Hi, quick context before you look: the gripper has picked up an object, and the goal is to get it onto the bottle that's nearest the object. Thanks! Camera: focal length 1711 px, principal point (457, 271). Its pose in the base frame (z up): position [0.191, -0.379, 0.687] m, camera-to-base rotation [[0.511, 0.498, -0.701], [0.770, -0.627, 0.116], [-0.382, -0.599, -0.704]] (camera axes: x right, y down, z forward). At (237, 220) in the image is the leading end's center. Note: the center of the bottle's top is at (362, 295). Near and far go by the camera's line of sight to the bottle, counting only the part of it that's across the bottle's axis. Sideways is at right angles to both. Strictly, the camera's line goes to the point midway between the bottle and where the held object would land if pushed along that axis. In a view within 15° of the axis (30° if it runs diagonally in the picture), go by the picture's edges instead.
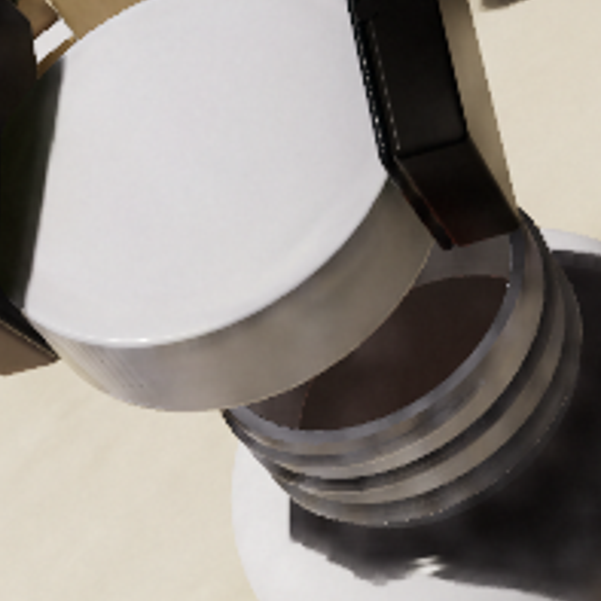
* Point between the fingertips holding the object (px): (212, 281)
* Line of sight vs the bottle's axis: 46.4°
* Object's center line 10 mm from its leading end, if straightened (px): (183, 149)
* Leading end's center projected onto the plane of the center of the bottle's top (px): (314, 322)
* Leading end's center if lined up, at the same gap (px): (288, 191)
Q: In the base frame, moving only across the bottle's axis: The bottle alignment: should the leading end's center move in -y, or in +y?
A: +y
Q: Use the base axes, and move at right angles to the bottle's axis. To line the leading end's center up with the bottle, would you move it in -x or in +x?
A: +x
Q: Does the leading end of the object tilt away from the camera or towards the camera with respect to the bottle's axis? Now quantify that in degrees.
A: Away, 8.5°
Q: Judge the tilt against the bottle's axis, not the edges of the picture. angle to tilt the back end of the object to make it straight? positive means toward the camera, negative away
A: -8.5°
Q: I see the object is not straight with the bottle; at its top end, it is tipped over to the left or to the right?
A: It is tipped to the right.
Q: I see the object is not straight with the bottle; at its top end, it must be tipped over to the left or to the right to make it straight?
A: It must be tipped to the left.
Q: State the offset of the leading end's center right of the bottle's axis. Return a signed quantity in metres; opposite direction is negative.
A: -0.0053
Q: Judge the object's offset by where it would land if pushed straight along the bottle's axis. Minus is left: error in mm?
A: -5.3 mm
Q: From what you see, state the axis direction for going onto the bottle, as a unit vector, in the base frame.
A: [0.00, 0.00, -1.00]
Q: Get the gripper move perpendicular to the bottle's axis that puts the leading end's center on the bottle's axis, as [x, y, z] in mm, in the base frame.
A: [1.3, 5.3, 0.0]
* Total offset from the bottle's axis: 0.0054 m
